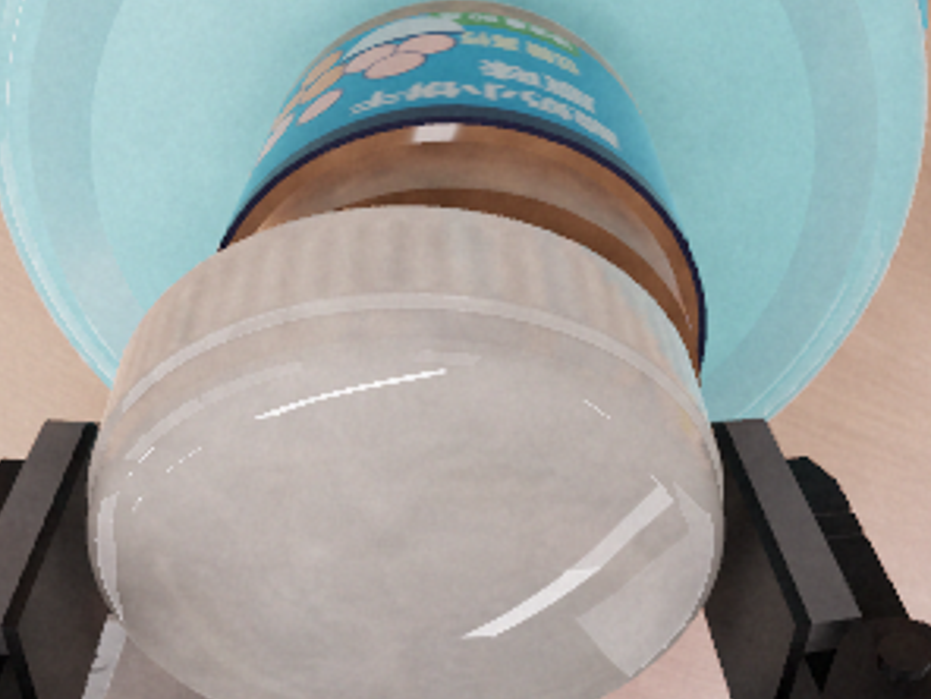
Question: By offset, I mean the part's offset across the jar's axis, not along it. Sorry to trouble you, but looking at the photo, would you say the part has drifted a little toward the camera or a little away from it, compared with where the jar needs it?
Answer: away

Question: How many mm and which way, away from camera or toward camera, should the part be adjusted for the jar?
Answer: 0.8 mm toward the camera.

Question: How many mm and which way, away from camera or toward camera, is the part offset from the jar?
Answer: 0.8 mm away from the camera.

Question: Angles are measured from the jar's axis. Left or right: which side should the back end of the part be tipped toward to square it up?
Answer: Left

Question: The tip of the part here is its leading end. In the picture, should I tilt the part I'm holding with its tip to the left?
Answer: No

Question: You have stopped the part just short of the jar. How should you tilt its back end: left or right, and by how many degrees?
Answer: Left, 3.6°

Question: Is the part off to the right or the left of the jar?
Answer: It's off to the left.

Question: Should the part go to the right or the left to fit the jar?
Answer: It should go to the right.

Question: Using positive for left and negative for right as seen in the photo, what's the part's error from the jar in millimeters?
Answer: +5.3 mm

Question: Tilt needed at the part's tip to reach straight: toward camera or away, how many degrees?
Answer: Away, 6.3°

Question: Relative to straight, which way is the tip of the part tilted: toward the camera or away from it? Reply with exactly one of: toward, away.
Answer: toward
